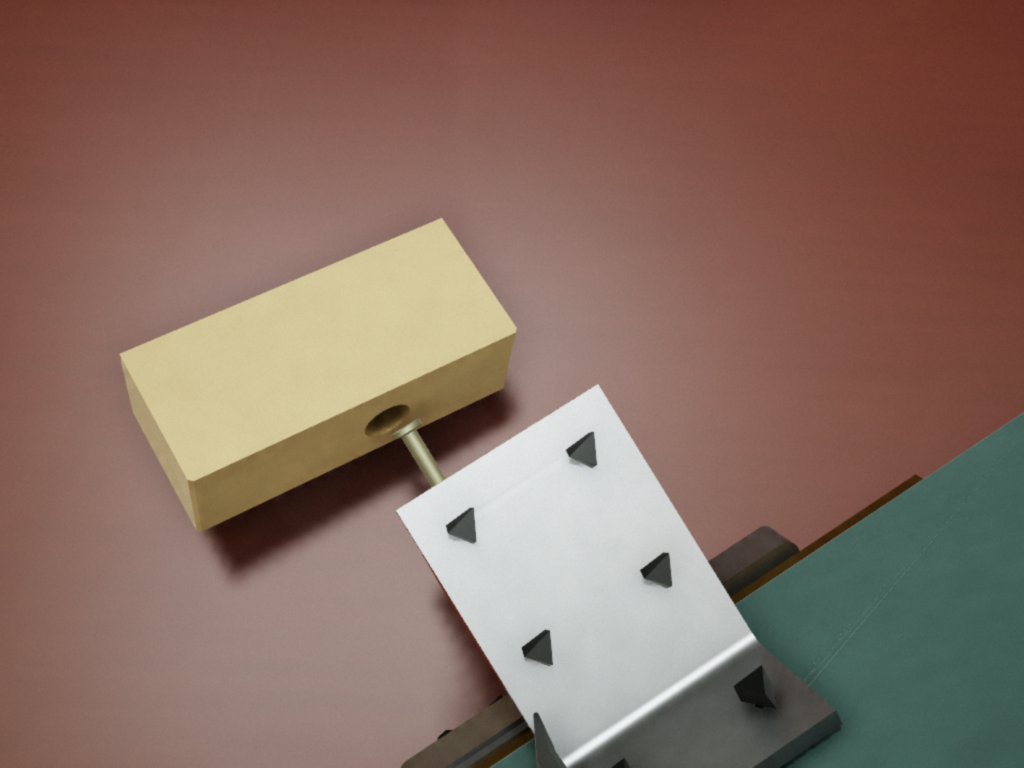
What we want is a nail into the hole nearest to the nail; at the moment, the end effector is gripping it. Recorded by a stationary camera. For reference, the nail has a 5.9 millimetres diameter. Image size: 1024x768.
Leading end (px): (404, 427)
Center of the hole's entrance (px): (387, 420)
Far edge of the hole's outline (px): (392, 429)
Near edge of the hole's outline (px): (381, 411)
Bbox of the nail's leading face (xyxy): [390, 418, 419, 436]
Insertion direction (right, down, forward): [-0.52, -0.77, 0.37]
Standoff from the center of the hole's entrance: 2.0 mm
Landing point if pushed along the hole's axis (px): (399, 418)
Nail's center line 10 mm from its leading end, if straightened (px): (432, 472)
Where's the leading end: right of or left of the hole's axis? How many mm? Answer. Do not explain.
2.0 mm right
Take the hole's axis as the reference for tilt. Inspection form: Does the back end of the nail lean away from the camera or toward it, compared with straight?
The back end leans 25° away from the camera.
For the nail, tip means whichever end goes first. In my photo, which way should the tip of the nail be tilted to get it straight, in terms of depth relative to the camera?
Away from the camera
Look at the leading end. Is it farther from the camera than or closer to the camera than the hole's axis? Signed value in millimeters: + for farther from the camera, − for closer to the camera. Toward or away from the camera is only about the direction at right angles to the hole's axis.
1.9
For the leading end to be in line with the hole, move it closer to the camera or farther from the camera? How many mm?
1.9 mm closer
